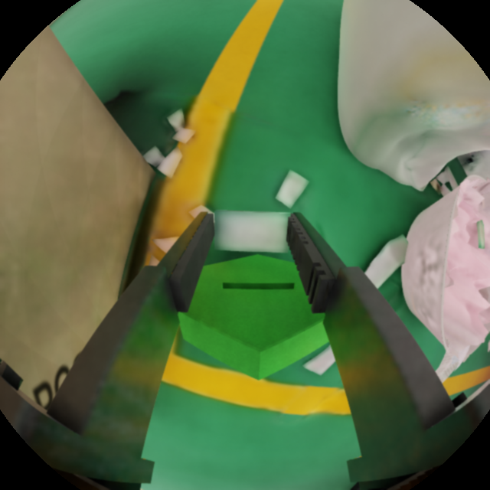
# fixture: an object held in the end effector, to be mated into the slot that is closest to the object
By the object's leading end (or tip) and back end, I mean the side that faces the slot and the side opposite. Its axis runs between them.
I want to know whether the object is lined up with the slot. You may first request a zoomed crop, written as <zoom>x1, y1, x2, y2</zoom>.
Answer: <zoom>160, 170, 310, 320</zoom>
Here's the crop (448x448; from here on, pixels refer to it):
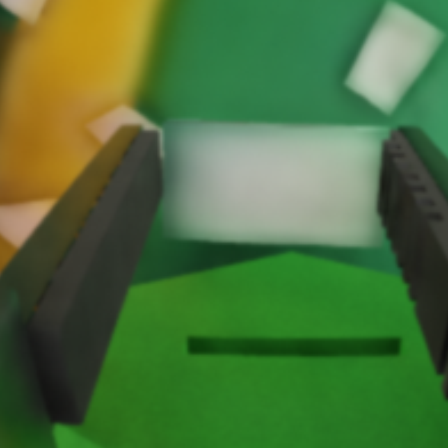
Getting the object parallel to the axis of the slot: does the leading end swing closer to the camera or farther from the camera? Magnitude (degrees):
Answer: Closer, 1°
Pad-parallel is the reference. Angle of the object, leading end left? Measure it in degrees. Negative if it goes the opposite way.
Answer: -1
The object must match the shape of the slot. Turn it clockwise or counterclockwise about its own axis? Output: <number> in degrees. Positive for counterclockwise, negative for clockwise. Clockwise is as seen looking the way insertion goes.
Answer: 10
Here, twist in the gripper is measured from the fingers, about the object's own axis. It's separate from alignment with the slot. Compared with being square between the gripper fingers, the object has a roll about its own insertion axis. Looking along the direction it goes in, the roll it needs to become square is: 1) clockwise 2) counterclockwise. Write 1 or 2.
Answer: 2
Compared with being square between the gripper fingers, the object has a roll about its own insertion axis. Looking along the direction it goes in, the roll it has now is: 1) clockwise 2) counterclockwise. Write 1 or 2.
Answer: 1
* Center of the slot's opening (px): (294, 347)
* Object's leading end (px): (270, 242)
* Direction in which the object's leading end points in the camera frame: [0.01, 0.93, 0.36]
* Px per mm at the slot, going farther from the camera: 2.8
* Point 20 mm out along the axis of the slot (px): (297, 247)
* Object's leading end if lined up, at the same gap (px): (297, 242)
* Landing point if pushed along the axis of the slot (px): (270, 347)
